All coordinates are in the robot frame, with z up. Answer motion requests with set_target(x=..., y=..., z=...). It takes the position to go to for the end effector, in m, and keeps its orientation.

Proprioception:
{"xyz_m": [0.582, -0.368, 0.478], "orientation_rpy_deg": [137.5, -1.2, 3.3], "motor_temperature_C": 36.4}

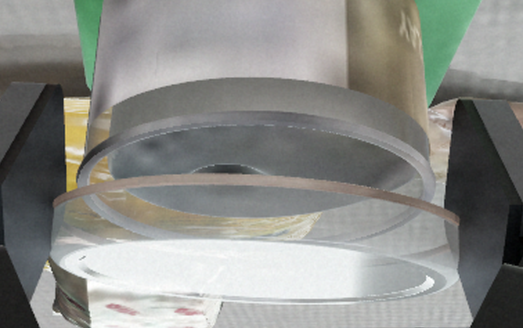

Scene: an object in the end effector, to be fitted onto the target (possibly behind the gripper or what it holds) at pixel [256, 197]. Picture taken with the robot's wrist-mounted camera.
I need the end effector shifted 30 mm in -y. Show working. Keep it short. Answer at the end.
Now at [0.582, -0.368, 0.478]
Move by [0.000, -0.030, 0.000]
x: 0.582 + 0.000 = 0.582
y: -0.368 - 0.030 = -0.398
z: 0.478 + 0.000 = 0.478
So: set_target(x=0.582, y=-0.398, z=0.478)
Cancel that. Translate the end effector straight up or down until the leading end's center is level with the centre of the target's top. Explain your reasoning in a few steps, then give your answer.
Now at [0.582, -0.368, 0.478]
Move by [0.000, 0.000, -0.009]
x: 0.582 + 0.000 = 0.582
y: -0.368 + 0.000 = -0.368
z: 0.478 - 0.009 = 0.469
So: set_target(x=0.582, y=-0.368, z=0.469)
